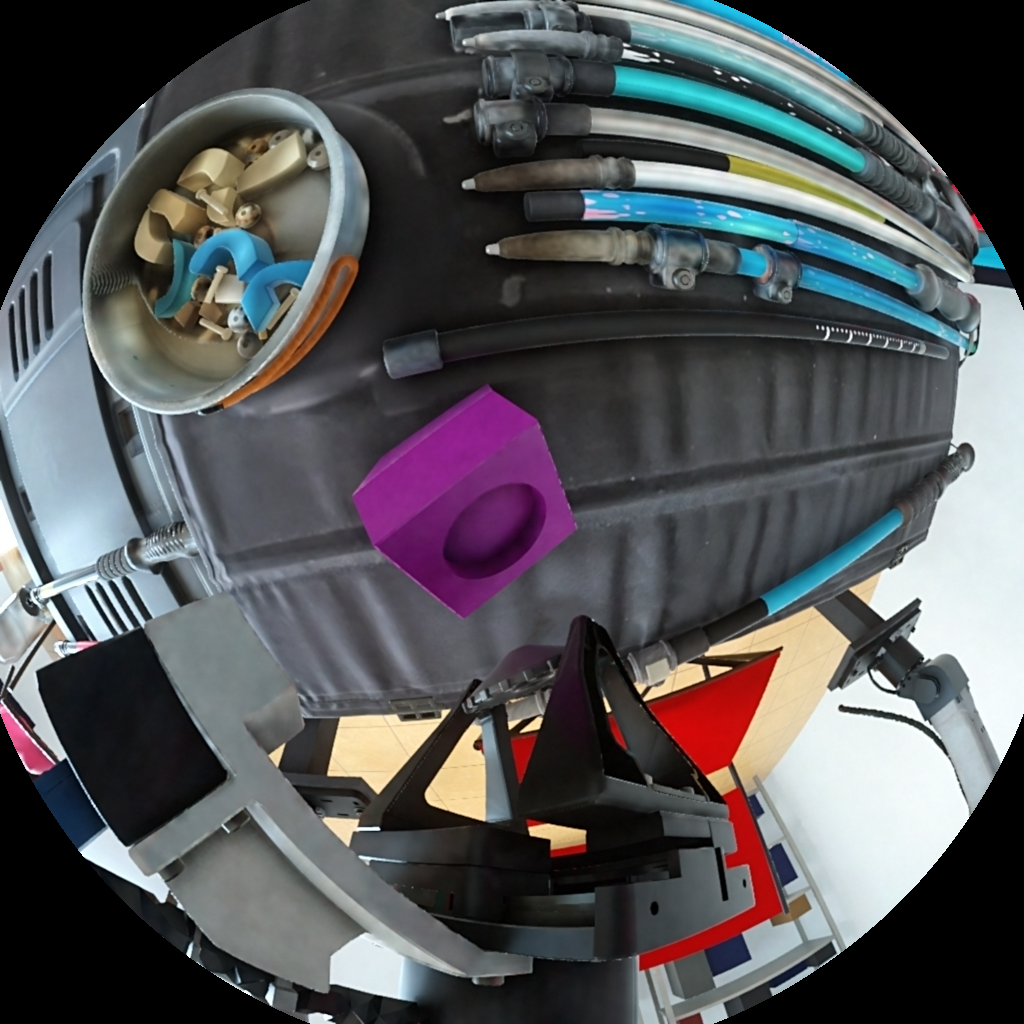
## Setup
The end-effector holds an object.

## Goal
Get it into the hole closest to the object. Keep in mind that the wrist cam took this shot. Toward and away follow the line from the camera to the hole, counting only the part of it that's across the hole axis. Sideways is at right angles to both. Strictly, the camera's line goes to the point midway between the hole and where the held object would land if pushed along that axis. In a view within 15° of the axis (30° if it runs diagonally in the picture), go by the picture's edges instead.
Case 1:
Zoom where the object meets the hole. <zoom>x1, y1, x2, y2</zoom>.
<zoom>300, 380, 670, 750</zoom>
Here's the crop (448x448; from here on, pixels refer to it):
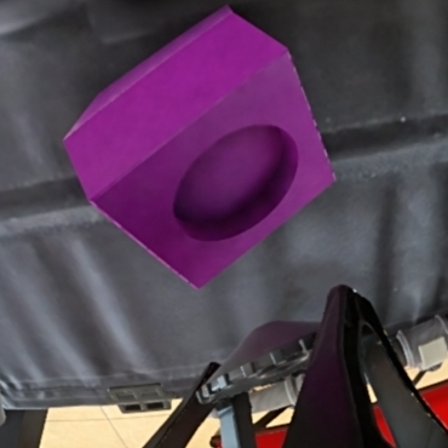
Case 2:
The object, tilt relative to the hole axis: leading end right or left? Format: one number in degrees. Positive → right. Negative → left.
13
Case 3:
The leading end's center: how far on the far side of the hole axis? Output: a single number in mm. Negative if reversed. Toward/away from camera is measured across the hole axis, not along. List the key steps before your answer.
Leading end at (264, 327), hole at (239, 187)
Gap along the axis ≈ 30.5 mm
Pushed straight in, it lands at (216, 261)
Its miss has a component of 44.7 px away from the camera
Scale that way ≈ 1.81 px/mm
Offset = 44.7 / 1.81 = 24.7 mm
=> 24.7
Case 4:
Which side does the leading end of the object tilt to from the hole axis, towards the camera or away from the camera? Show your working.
Leading end at (264, 327)
10 mm back along its center line: (278, 356)
If it were straight, that would be at (283, 352)
The difference has a component of 1.9 px away from the camera
At about 1.09 px/mm, that's 1.9 / 1.09 = 1.7 mm
Its back end leans asin(1.7 / 10) = 10° that way, so its leading end points towards the camera
=> Towards
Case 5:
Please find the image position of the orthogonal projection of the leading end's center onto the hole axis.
(298, 255)
